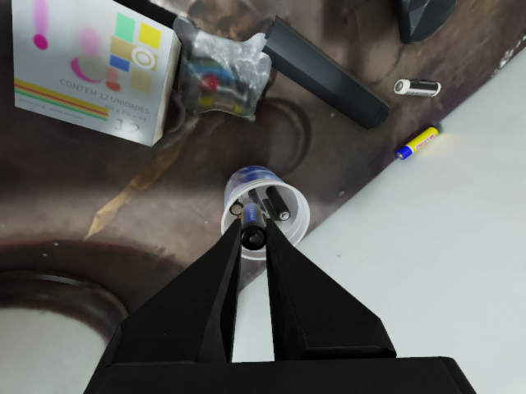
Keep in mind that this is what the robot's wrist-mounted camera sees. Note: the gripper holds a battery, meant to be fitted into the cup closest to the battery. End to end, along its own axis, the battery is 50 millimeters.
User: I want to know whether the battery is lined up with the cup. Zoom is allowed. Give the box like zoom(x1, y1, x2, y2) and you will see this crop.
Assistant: zoom(110, 40, 360, 290)
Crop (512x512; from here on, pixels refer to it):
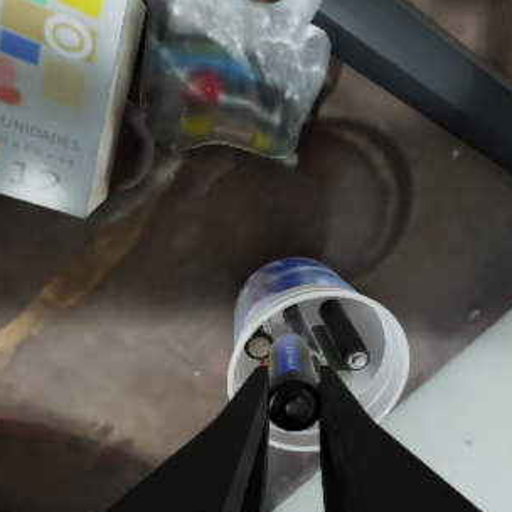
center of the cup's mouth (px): (322, 378)
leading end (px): (289, 351)
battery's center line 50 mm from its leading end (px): (295, 409)
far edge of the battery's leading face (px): (296, 369)
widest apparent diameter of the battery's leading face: 40 px
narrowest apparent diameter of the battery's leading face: 38 px
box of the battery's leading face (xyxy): [270, 332, 309, 370]
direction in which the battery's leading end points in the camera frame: [-0.08, -0.22, 0.97]
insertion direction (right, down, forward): [-0.22, -0.43, 0.88]
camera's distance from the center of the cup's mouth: 19.2 cm
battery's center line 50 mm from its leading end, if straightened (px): (323, 446)
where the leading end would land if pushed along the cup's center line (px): (280, 326)
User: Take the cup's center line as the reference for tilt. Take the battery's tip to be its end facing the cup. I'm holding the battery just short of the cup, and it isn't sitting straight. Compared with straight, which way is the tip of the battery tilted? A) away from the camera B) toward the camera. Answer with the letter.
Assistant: A
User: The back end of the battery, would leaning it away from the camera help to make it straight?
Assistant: Yes
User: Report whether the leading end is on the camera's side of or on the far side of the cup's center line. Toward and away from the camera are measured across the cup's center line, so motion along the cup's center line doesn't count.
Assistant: camera's side
